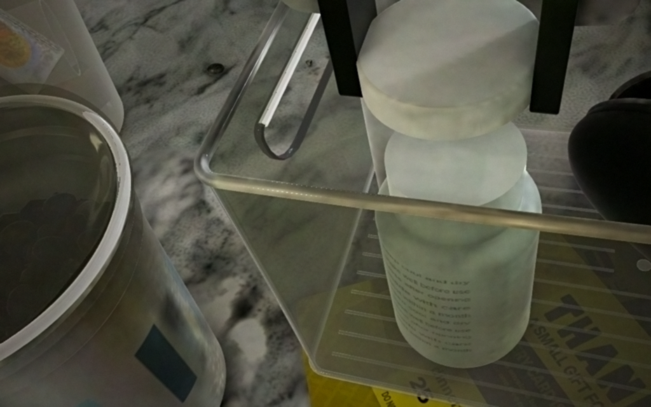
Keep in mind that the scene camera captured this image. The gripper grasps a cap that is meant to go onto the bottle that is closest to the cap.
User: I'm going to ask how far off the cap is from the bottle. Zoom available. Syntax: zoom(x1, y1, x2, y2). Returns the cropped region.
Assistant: zoom(291, 0, 651, 360)
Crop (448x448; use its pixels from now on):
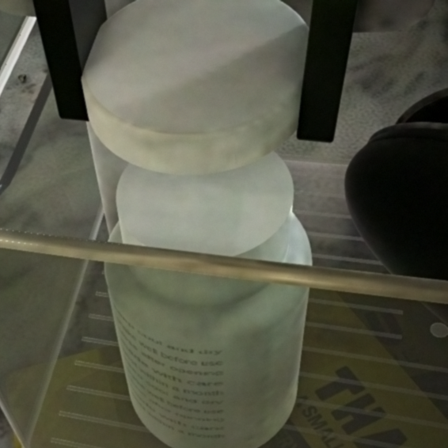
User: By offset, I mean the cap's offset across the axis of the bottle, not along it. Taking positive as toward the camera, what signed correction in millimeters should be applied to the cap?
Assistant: +5.3 mm
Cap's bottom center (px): (195, 93)
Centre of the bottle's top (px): (202, 190)
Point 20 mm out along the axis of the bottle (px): (199, 128)
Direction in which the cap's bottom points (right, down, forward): [0.19, 0.59, 0.78]
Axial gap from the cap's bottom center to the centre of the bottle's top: 25.1 mm
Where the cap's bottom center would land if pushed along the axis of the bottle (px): (200, 173)
